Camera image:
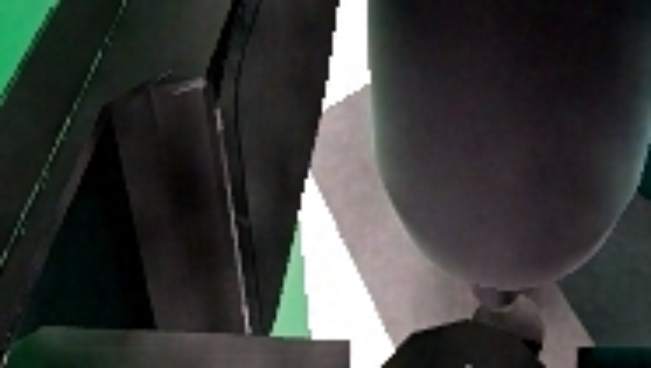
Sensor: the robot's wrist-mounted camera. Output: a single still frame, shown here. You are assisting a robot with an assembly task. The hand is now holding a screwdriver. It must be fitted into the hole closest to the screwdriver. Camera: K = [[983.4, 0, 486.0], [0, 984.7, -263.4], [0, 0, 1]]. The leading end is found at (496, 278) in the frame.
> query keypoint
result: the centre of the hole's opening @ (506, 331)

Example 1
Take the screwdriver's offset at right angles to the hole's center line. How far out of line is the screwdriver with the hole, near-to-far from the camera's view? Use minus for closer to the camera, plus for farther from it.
+6.7 mm
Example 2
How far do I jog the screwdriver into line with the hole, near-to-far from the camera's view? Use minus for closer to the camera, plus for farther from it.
-6.7 mm
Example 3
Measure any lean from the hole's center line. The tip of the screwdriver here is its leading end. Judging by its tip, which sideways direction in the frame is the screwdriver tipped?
Left
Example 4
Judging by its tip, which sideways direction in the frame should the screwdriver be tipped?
Right
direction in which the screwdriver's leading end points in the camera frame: [-0.04, 0.83, 0.56]
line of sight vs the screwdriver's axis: 27°
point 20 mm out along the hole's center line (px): (486, 269)
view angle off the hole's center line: 21°
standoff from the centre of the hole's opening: 1.3 mm
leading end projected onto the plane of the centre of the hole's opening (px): (497, 282)
